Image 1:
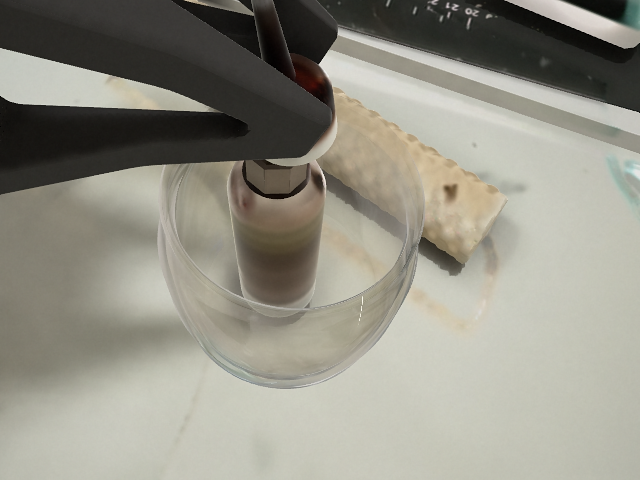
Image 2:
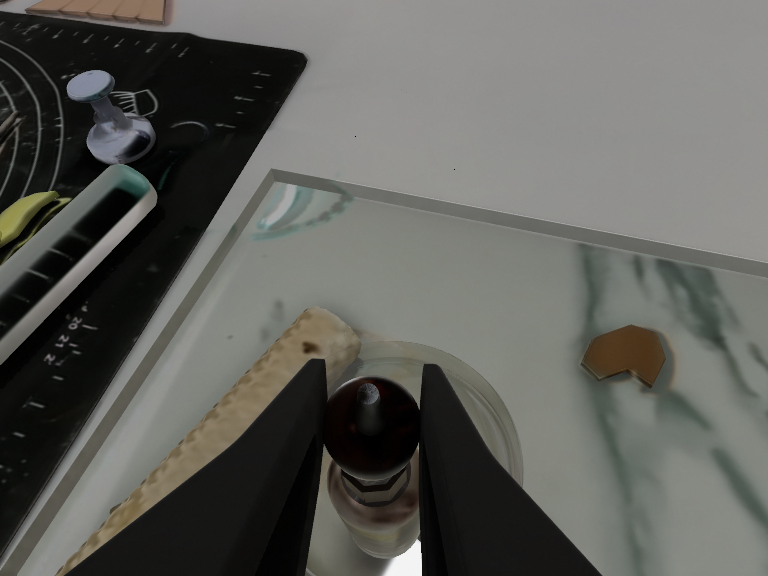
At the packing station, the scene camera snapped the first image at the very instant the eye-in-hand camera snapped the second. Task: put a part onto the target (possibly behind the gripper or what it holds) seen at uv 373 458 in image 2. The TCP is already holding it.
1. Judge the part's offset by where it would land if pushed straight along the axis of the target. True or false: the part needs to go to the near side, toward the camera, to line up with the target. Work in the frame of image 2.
True
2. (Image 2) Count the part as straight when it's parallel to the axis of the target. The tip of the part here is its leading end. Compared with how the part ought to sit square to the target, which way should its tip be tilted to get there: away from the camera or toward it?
Toward it
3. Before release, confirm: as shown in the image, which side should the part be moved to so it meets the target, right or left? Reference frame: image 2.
Left
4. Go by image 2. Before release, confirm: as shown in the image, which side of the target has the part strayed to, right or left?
Right
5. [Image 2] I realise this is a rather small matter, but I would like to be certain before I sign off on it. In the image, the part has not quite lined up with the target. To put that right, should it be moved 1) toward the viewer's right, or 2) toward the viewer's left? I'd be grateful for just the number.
2
